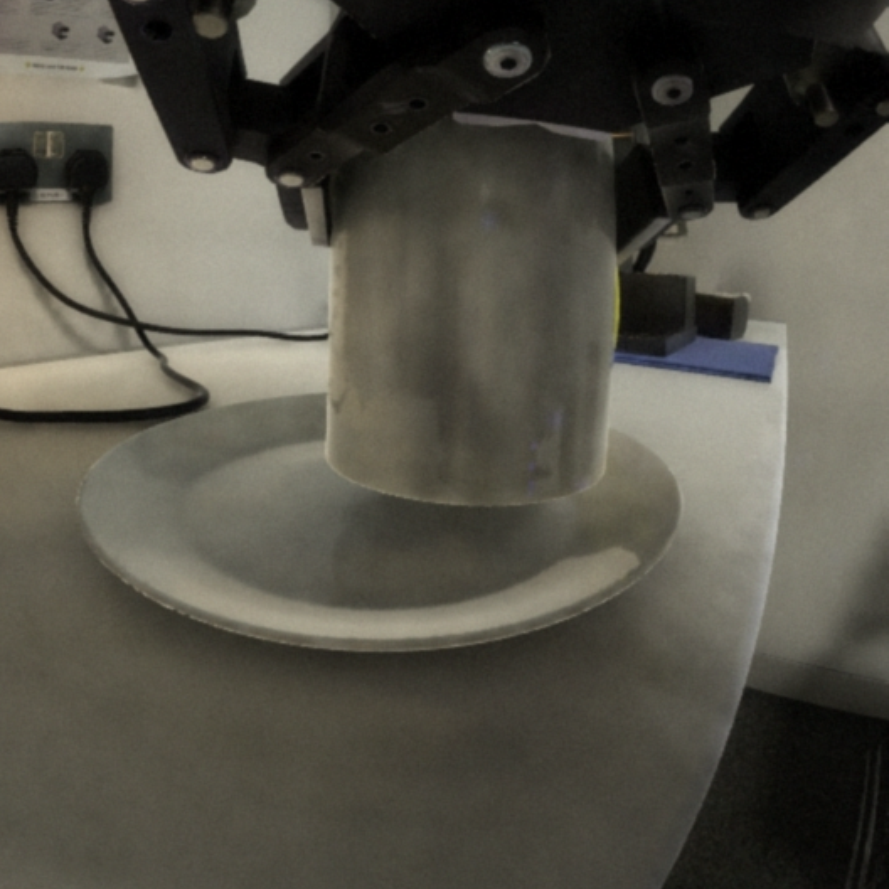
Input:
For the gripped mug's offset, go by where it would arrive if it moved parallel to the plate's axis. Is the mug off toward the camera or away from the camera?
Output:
toward the camera
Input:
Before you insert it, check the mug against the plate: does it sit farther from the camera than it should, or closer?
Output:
Closer
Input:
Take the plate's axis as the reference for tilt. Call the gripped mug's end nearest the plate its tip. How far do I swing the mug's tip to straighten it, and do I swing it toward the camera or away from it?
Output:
5°, away from the camera
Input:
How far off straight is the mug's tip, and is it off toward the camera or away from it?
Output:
5°, toward the camera
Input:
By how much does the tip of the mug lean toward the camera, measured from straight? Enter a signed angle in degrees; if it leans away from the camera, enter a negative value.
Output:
5°
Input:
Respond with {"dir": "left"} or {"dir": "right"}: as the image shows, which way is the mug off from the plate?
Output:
{"dir": "right"}
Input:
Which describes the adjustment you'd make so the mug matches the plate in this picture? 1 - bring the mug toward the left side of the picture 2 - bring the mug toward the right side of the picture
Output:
1
